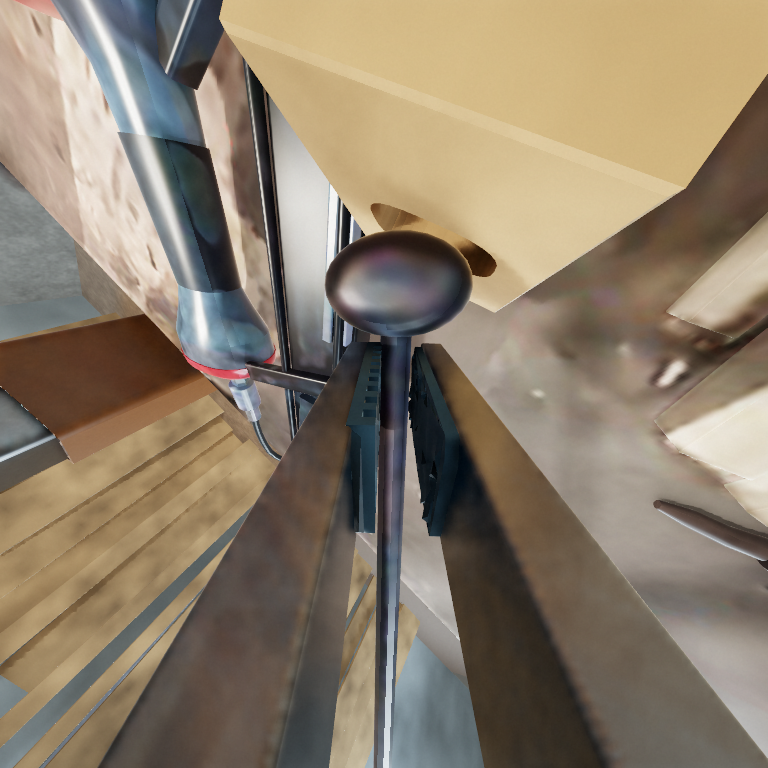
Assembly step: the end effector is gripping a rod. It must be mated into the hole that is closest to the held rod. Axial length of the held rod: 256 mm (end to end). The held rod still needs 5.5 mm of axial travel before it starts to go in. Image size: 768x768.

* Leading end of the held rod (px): (398, 236)
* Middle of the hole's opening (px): (431, 243)
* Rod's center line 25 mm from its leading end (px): (395, 333)
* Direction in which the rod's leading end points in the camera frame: [0.02, -0.97, -0.24]
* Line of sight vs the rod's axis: 72 degrees
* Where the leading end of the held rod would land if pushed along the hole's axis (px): (407, 215)
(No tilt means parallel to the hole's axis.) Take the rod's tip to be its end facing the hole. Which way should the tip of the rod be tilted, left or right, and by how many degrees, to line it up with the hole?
Right, 25 degrees
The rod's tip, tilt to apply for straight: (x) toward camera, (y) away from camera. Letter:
x
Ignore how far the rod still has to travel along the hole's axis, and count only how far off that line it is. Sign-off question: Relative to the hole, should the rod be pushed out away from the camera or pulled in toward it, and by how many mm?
Out away from the camera, 9.0 mm
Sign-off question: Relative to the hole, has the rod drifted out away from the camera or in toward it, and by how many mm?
In toward the camera, 9.0 mm
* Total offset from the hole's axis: 12.9 mm
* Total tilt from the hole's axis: 25 degrees
